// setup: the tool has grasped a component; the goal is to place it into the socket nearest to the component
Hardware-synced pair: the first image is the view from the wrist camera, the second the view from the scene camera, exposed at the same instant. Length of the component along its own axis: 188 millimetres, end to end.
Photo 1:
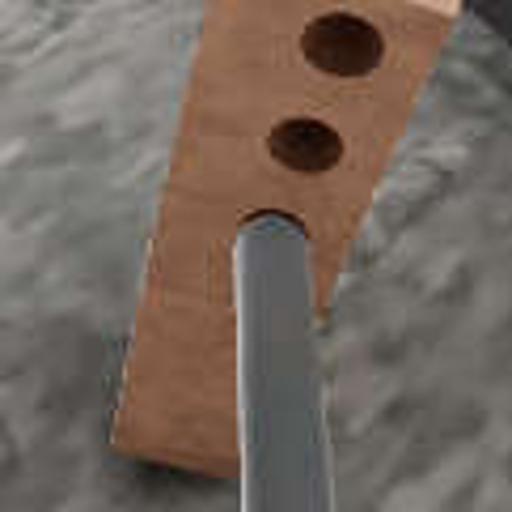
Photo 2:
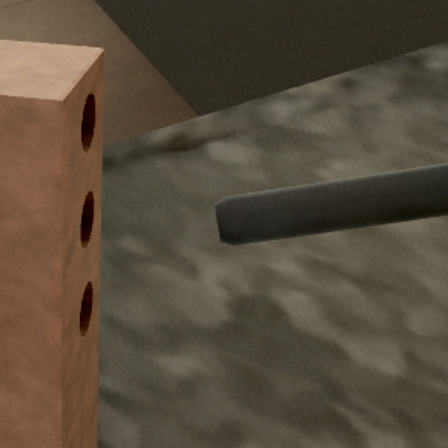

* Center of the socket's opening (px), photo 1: (305, 146)
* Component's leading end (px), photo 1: (270, 237)
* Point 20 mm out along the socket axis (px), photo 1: (273, 253)
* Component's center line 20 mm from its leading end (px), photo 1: (278, 350)
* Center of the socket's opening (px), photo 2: (87, 219)
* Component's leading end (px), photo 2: (217, 223)
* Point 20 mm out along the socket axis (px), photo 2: (217, 234)
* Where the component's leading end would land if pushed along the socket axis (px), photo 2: (86, 208)
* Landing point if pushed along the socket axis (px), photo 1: (303, 130)

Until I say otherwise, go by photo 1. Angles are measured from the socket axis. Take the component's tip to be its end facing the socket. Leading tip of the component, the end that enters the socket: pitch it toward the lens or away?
Toward the lens

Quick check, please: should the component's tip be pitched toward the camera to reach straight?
Yes

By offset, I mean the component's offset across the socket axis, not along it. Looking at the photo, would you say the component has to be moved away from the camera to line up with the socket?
Yes

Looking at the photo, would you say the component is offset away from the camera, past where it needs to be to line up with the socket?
No

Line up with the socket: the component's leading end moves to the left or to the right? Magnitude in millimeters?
0.8 mm right

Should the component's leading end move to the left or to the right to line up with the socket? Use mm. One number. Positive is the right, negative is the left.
0.8
